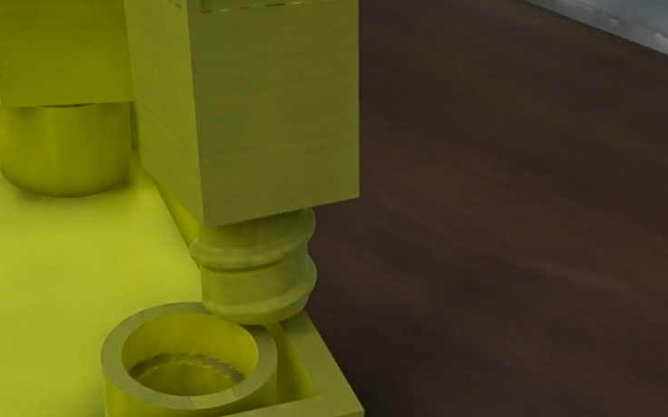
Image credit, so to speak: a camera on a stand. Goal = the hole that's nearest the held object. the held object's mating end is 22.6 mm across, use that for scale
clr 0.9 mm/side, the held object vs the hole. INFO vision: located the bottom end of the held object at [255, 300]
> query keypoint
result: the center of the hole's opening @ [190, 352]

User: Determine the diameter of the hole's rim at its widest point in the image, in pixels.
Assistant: 137 px
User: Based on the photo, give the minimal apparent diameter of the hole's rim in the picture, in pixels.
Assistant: 83 px
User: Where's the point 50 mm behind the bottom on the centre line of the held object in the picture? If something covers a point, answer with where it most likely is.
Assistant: [241, 51]
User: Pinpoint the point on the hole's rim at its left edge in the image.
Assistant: [120, 352]
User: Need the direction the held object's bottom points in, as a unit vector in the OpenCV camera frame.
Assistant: [-0.09, 0.85, 0.53]
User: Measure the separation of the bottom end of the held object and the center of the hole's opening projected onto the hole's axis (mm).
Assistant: 4.0 mm
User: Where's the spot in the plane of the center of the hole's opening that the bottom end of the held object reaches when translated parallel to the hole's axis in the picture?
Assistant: [255, 316]
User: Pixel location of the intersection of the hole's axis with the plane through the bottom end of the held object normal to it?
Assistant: [190, 336]
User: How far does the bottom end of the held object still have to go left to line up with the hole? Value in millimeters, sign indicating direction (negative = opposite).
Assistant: 12.0
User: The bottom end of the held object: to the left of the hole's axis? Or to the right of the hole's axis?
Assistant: Right
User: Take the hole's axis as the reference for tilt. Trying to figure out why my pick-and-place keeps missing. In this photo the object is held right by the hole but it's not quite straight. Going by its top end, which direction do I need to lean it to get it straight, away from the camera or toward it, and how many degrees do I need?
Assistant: Toward the camera, 8°
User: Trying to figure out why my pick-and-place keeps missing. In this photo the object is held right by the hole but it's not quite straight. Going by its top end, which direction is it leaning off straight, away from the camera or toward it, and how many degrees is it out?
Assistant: Away from the camera, 8°
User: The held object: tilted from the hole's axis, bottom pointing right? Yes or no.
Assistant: Yes
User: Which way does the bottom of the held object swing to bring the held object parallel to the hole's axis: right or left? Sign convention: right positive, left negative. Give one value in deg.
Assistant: -4
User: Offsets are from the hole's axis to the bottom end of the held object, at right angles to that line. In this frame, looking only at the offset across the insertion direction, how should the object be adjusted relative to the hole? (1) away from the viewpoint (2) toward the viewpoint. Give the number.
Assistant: 2
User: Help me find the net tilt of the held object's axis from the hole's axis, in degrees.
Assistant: 9°
